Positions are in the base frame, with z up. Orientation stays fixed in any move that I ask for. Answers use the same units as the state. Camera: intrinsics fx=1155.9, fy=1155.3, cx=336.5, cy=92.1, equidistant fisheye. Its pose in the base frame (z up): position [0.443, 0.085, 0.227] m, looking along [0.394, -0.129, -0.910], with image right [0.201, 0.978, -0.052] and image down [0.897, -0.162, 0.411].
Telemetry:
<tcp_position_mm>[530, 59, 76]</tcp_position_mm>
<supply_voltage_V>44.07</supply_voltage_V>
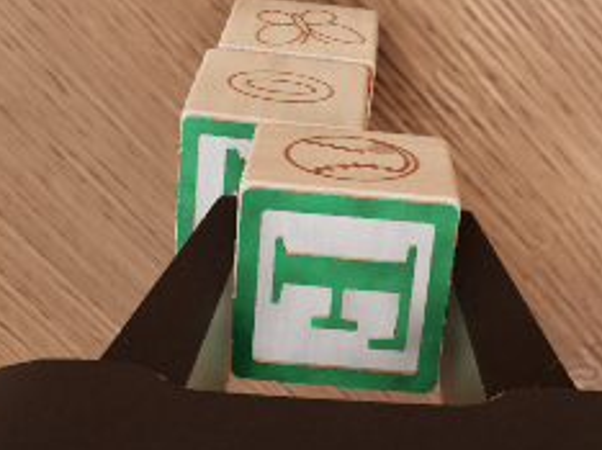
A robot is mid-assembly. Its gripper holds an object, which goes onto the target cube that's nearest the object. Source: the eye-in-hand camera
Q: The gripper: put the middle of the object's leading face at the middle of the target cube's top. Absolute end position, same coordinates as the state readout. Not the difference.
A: [528, 46, 71]
